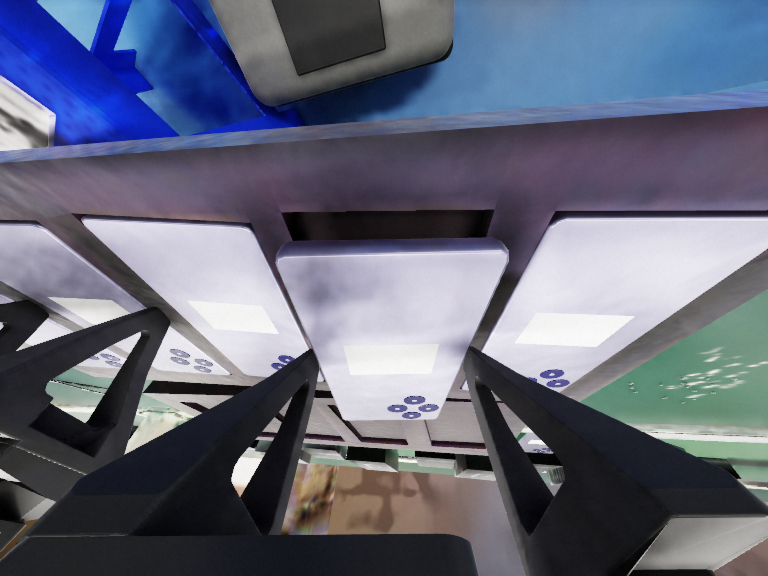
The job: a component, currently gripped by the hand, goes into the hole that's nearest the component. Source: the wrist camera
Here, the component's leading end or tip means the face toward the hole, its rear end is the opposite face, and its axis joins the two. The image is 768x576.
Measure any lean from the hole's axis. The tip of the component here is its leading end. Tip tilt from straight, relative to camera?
3° away from the camera.

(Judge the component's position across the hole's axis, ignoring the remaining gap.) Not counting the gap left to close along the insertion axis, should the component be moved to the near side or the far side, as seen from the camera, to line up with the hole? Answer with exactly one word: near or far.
near

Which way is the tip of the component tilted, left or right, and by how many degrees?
Left, 5 degrees

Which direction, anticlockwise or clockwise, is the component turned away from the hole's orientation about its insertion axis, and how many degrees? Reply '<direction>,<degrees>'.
clockwise,2

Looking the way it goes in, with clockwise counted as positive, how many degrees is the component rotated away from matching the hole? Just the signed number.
+2
